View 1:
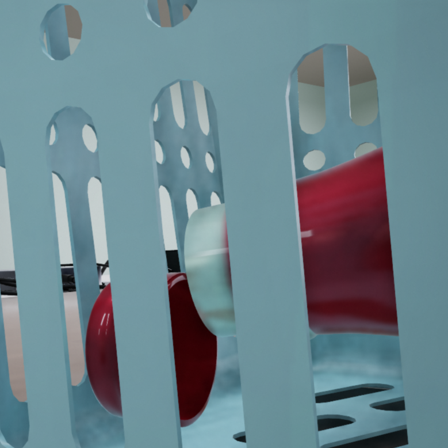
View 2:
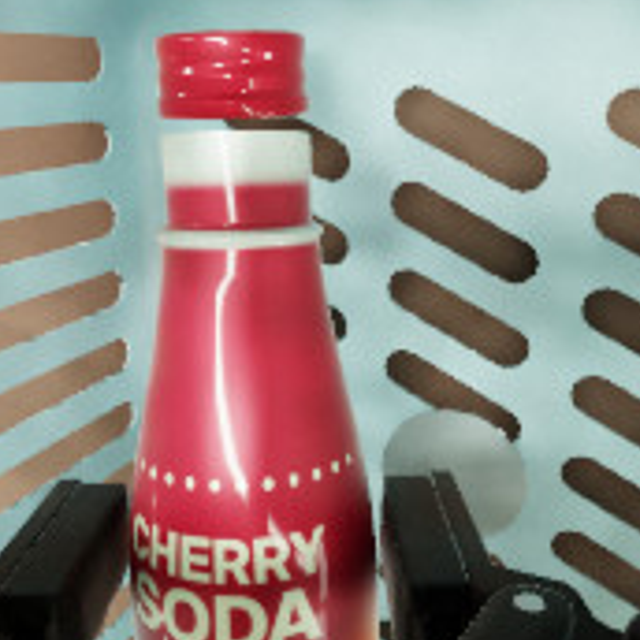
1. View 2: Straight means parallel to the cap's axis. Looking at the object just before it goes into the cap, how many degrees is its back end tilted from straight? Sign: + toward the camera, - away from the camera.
+8°

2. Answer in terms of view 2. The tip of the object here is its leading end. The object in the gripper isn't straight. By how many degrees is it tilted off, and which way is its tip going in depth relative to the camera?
8°, tip away from the camera

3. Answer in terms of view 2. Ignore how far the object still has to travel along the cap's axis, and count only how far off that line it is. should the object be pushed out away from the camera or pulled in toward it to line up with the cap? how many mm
pushed out away from the camera, 18.0 mm

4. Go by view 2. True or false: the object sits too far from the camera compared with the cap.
False

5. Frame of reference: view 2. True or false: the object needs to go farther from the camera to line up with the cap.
True
